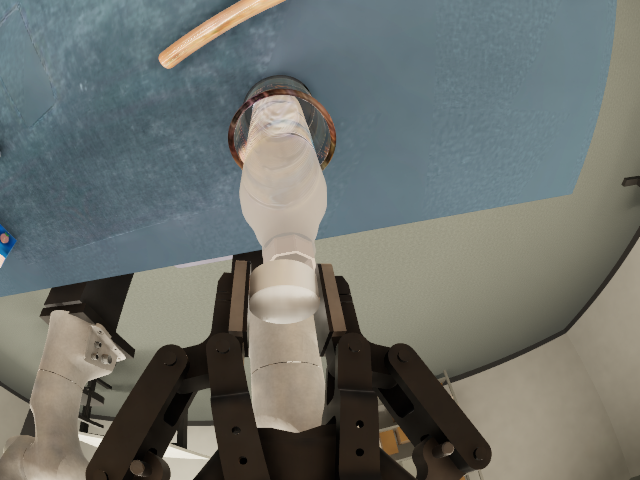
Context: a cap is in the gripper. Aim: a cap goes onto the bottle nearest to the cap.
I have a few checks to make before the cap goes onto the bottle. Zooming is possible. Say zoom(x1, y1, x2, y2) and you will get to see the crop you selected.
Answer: zoom(230, 210, 370, 350)
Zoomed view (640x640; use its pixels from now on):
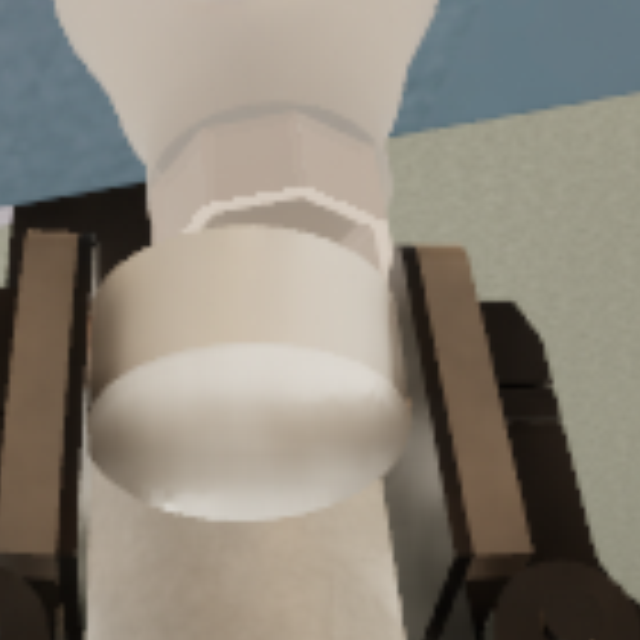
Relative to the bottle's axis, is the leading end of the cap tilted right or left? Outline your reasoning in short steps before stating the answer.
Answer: Leading end at (242, 327)
10 mm back along its center line: (246, 412)
If it were straight, that would be at (250, 408)
The difference has a component of 3.9 px left
At about 10.67 px/mm, that's 3.9 / 10.67 = 0.4 mm
Its tail end leans asin(0.4 / 10) = 2° that way, so its leading end points right
Answer: right
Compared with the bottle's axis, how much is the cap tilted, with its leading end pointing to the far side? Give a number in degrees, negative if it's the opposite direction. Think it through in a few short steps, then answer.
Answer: If it were straight, the cap would be seen about 50° from end-on
It's seen about 53° from end-on
Its tail end leans 53 - 50 = 3° to the far side, so its leading end points to the near side
Answer: -3
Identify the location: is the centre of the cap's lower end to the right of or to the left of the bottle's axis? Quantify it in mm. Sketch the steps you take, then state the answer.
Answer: Leading end at (242, 327), bottle at (277, 276)
Gap along the axis ≈ 4.4 mm
Pushed straight on, it lands at (240, 293)
Its miss has a component of 39.3 px left
Scale that way ≈ 9.99 px/mm
Offset = 39.3 / 9.99 = 3.9 mm
Answer: left, 3.9 mm
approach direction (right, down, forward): [-0.15, -0.66, 0.73]
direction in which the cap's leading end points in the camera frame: [-0.11, -0.71, 0.70]
